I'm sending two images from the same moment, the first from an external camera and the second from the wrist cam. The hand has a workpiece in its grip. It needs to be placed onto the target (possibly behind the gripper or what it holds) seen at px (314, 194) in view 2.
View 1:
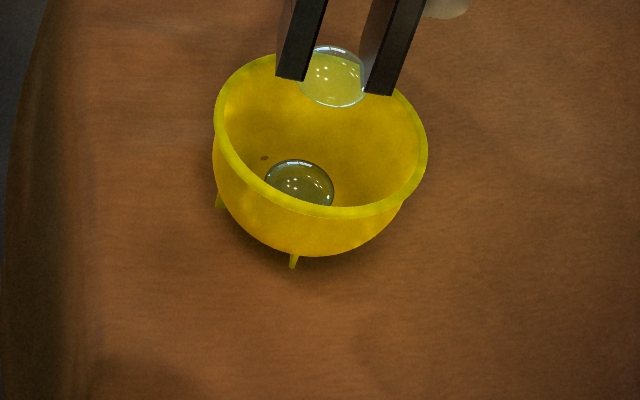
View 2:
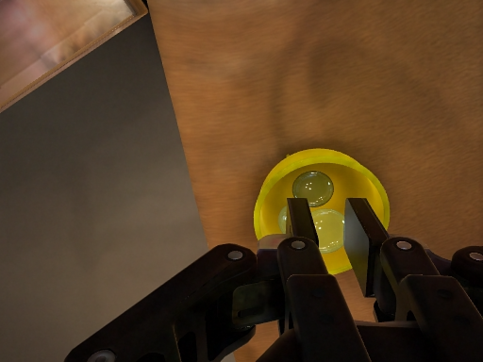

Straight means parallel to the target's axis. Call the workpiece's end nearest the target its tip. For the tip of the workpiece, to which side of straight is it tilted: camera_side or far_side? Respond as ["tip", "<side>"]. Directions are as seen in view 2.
["tip", "camera_side"]
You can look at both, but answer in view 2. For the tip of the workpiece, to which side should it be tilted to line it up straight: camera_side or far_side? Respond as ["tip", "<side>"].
["tip", "far_side"]
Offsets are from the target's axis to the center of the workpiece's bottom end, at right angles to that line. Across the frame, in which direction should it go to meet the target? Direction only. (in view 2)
right
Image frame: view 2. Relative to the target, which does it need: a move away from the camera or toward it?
away
